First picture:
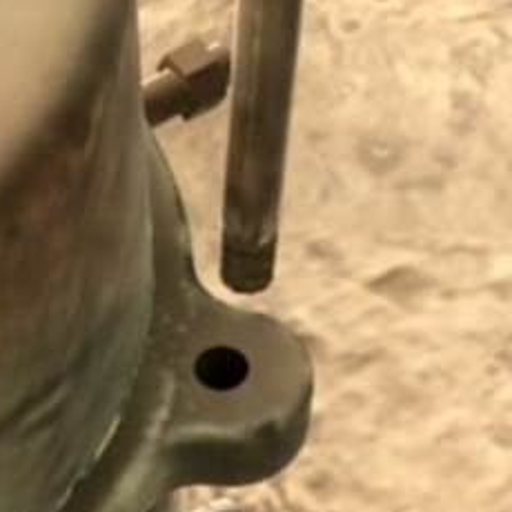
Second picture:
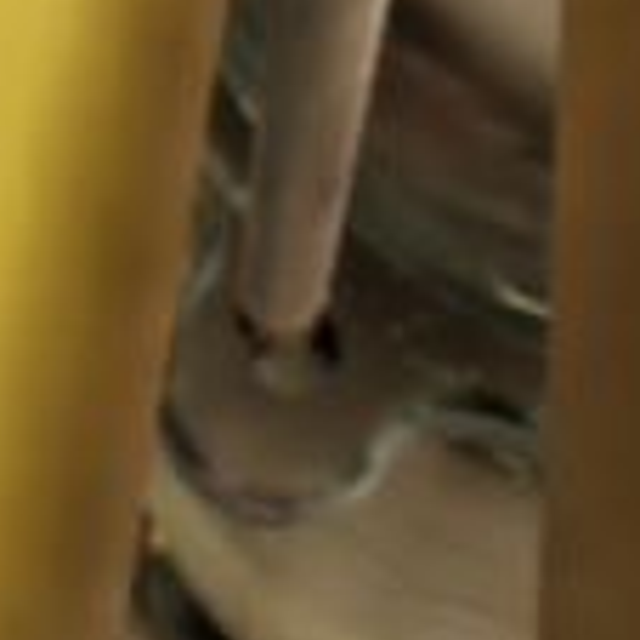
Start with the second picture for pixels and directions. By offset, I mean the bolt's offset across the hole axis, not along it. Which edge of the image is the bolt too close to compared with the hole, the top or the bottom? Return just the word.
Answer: bottom
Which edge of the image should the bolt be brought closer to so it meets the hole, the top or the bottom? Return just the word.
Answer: top
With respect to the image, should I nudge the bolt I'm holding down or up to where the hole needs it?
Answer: up
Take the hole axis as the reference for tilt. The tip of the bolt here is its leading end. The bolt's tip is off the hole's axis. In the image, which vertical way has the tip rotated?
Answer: Up
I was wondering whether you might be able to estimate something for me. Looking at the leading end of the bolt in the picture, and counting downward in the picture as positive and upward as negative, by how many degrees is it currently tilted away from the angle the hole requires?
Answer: -2°
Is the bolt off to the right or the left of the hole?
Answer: It's off to the left.
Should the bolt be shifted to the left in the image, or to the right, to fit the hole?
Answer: It should be shifted to the right.
